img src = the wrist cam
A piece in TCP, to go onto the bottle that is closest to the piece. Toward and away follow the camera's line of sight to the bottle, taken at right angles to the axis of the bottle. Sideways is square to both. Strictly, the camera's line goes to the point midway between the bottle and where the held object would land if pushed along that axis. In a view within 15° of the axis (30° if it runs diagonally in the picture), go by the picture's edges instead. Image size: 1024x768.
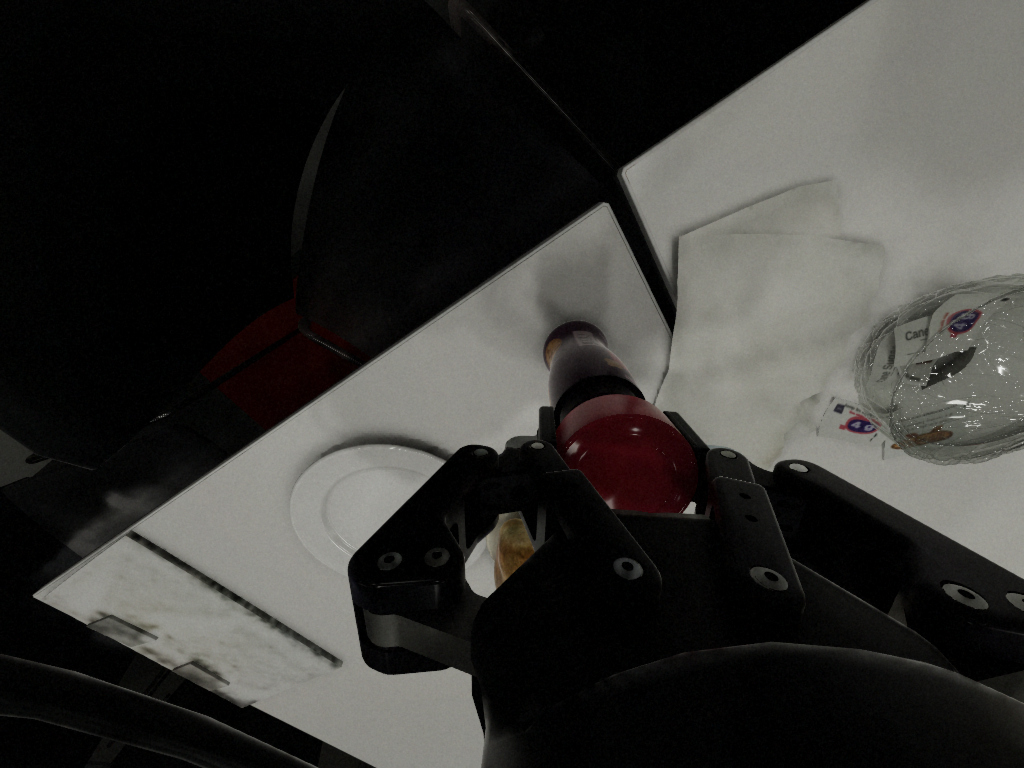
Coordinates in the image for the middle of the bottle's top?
(604, 429)
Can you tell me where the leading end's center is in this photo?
(613, 452)
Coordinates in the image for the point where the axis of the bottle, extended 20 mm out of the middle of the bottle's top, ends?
(614, 454)
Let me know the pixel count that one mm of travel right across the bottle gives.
2.0
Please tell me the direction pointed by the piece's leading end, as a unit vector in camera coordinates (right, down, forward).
[0.08, -0.30, 0.95]
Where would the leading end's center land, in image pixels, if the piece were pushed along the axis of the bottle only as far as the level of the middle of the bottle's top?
(597, 410)
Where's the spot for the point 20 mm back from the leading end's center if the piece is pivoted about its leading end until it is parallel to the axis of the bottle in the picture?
(626, 486)
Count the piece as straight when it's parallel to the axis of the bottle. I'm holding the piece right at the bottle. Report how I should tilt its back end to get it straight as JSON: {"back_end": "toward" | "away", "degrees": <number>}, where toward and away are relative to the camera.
{"back_end": "away", "degrees": 10}
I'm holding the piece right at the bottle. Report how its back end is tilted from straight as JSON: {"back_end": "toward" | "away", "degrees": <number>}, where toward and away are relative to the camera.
{"back_end": "toward", "degrees": 10}
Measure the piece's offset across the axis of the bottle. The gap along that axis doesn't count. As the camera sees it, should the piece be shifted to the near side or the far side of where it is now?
the far side
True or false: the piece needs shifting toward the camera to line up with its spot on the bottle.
False
